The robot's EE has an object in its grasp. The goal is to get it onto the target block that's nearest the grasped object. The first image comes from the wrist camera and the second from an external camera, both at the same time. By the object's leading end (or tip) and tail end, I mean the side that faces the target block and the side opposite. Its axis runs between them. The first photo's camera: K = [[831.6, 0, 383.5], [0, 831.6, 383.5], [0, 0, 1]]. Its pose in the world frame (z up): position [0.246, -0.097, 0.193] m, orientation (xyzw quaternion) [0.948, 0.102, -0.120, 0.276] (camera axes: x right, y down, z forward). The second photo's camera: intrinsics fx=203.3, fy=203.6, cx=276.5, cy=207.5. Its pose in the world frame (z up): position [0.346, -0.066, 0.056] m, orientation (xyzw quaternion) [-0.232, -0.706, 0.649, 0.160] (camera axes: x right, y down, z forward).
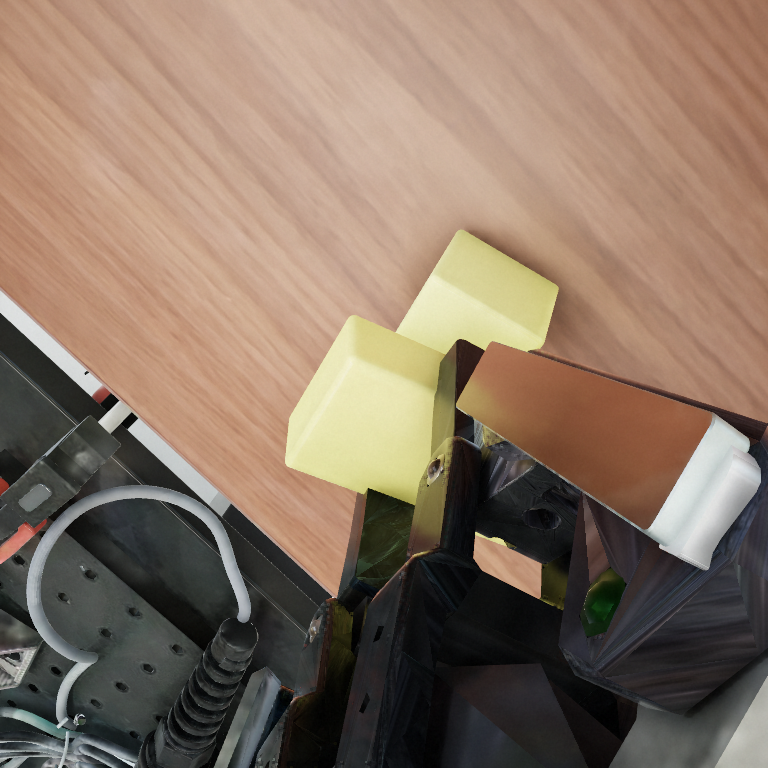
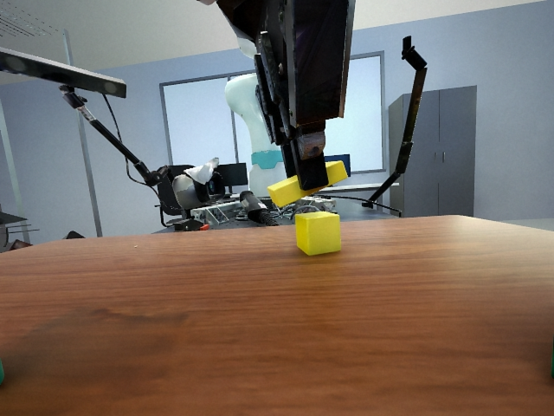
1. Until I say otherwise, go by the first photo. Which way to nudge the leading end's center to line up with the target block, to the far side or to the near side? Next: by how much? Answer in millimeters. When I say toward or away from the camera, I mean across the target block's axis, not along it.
Near side, 3.3 mm
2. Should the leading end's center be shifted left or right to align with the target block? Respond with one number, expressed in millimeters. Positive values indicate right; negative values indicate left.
-3.9
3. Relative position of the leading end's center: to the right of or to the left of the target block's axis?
Right
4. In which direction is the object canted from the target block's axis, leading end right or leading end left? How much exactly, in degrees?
Left, 19 deg
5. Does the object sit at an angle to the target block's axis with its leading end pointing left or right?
Left
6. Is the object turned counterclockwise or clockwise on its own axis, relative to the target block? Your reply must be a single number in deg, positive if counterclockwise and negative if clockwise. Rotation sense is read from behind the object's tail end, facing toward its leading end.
-2
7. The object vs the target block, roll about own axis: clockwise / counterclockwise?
Clockwise
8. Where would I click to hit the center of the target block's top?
(456, 354)
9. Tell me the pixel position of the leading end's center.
(448, 420)
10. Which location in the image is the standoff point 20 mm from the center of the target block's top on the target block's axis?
(436, 400)
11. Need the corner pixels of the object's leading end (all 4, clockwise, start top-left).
(350, 310), (605, 422), (529, 511), (287, 418)
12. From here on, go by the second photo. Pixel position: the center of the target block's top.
(315, 214)
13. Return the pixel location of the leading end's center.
(308, 190)
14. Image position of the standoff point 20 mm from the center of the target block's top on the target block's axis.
(314, 190)
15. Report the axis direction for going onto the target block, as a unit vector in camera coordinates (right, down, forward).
[0.08, 0.99, 0.11]
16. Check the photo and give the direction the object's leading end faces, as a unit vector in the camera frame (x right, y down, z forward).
[0.36, 0.90, 0.24]
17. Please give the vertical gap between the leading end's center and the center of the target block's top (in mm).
20.1 mm
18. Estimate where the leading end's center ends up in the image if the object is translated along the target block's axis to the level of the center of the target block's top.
(309, 214)
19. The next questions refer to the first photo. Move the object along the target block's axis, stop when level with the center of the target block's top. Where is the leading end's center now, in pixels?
(467, 373)
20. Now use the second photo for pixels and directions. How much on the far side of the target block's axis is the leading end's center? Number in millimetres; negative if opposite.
0.7
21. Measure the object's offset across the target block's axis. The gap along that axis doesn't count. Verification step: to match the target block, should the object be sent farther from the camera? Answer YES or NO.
NO
